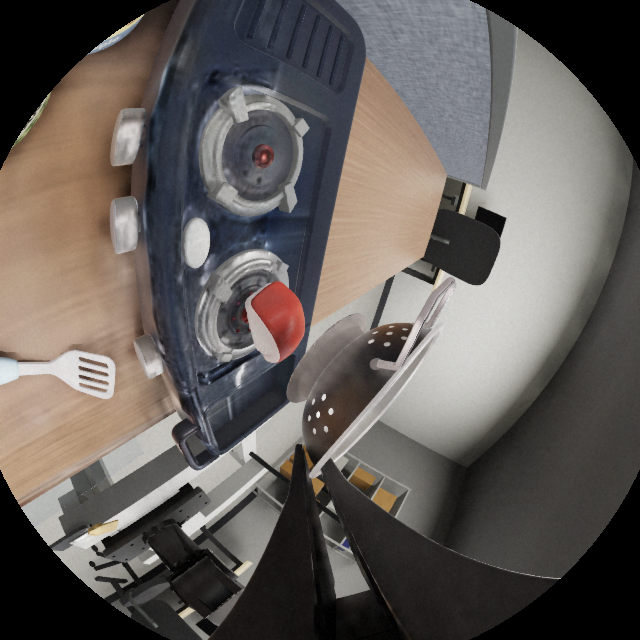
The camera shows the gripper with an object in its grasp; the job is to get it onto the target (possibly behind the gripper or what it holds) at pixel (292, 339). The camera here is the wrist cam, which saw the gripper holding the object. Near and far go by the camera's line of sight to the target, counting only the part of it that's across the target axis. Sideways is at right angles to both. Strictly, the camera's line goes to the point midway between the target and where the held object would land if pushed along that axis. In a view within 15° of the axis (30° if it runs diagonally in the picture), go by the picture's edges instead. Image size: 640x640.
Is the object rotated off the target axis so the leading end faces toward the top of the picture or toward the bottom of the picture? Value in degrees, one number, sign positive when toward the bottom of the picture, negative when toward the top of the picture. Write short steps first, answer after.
Leading end at [329, 360]
30 mm back along its center line: [371, 396]
If it were straight, that would be at [377, 388]
The difference has a component of 9.8 px toward the bottom of the picture
At about 1.99 px/mm, that's 9.8 / 1.99 = 4.9 mm
Its tail end leans asin(4.9 / 30) = 9° that way, so its leading end points toward the top of the picture
Final answer: -9
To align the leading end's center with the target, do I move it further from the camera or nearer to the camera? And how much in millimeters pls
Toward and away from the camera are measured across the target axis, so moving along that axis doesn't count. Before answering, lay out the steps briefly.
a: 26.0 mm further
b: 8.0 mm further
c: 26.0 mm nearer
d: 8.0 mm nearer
Leading end at [329, 360], target at [292, 339]
Gap along the axis ≈ 29.6 mm
Pushed straight on, it lands at [287, 335]
Its miss has a component of 6.4 px nearer to the camera
Scale that way ≈ 0.8 px/mm
Offset = 6.4 / 0.8 = 8.0 mm
Final answer: b
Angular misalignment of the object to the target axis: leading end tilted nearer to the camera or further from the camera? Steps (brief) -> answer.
If it were straight, the object would be seen about 72° from end-on
It's seen about 70° from end-on
Its tail end leans 72 - 70 = 2° nearer to the camera, so its leading end points further from the camera
Final answer: Further
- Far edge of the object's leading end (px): [342, 368]
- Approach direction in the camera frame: [-0.80, -0.43, 0.42]
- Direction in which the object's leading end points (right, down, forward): [-0.70, -0.55, 0.46]
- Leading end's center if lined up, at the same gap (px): [332, 363]
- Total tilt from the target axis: 10°
